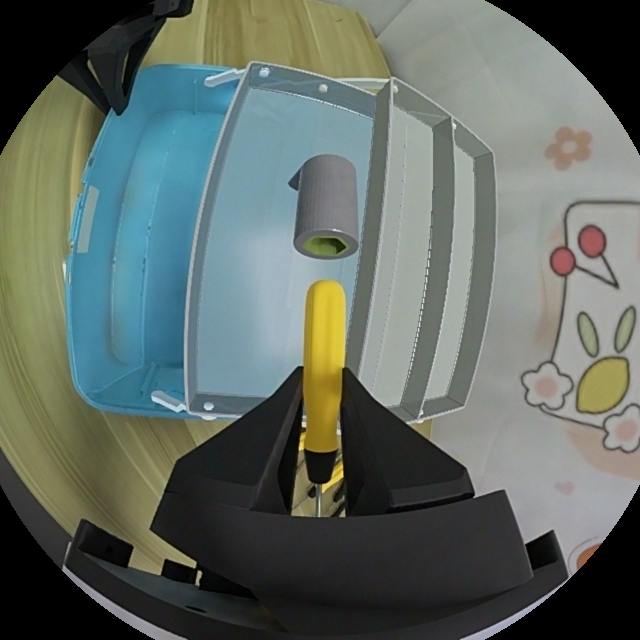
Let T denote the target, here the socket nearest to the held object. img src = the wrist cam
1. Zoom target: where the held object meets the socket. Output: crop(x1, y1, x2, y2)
crop(160, 220, 430, 490)
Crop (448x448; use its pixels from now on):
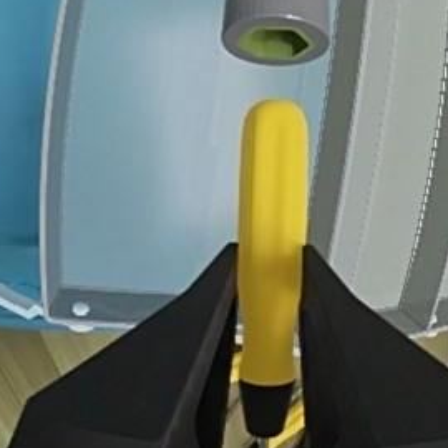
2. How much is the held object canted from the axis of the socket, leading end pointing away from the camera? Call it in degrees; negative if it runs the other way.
-2
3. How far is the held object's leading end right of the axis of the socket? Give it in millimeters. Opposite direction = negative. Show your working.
Leading end at [275, 102], socket at [275, 44]
Gap along the axis ≈ 17.7 mm
Pushed straight in, it lands at [277, 46]
Its miss has a component of 1.7 px right
Scale that way ≈ 3.39 px/mm
Offset = 1.7 / 3.39 = 0.5 mm
Final answer: +0.5
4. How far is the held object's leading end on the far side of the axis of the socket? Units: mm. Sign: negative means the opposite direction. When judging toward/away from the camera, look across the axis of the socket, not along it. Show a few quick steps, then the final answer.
Leading end at [275, 102], socket at [275, 44]
Gap along the axis ≈ 17.7 mm
Pushed straight in, it lands at [277, 46]
Its miss has a component of 2.5 px farther from the camera
Scale that way ≈ 1.53 px/mm
Offset = 2.5 / 1.53 = 1.6 mm
Final answer: +1.6
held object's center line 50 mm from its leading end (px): [270, 282]
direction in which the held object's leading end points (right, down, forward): [0.03, -0.99, 0.15]
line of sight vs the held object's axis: 73°
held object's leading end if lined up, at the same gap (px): [273, 100]
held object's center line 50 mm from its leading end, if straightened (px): [268, 283]
